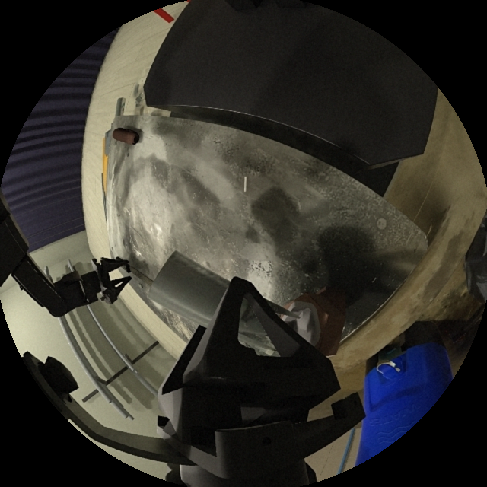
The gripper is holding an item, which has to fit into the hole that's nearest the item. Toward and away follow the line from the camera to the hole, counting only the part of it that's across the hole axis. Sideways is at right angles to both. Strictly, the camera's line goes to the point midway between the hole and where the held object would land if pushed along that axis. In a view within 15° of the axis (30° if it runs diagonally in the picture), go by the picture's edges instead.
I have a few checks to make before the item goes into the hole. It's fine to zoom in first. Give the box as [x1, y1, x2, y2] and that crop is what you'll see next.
[80, 160, 340, 420]
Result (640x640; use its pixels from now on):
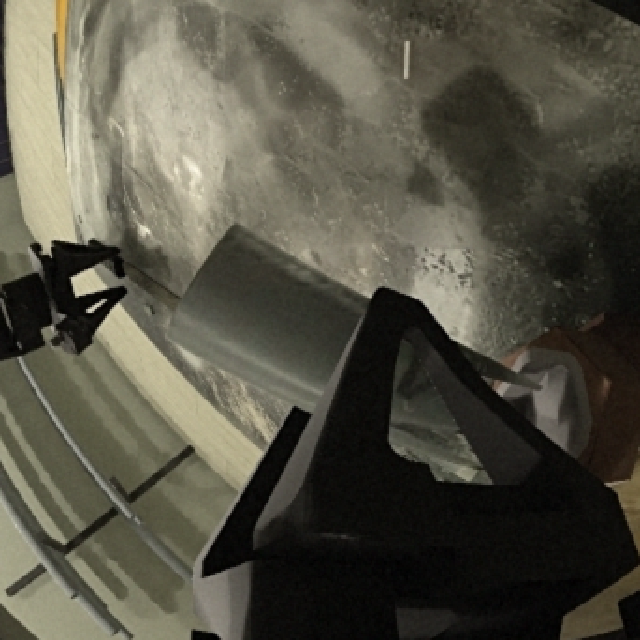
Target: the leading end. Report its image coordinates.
(508, 425)
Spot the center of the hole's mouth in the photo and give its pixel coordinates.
(535, 415)
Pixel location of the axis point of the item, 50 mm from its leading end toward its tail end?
(381, 376)
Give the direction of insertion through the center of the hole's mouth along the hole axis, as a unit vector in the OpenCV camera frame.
[0.88, 0.34, 0.32]
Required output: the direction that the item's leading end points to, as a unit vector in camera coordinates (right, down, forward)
[0.84, 0.50, 0.21]
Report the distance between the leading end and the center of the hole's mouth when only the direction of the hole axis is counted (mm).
11.9 mm
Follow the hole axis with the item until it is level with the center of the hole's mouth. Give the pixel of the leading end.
(533, 427)
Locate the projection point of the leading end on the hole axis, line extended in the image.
(511, 413)
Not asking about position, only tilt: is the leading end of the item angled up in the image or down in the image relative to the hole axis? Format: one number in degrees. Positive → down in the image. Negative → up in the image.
11.0
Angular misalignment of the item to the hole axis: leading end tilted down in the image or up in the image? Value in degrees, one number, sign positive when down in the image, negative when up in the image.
11.0
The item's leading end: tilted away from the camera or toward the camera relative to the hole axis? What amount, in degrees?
Toward, 1.2°
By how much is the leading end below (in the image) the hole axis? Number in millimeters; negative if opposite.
4.4
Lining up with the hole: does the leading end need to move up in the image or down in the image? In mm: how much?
Up, 4.4 mm
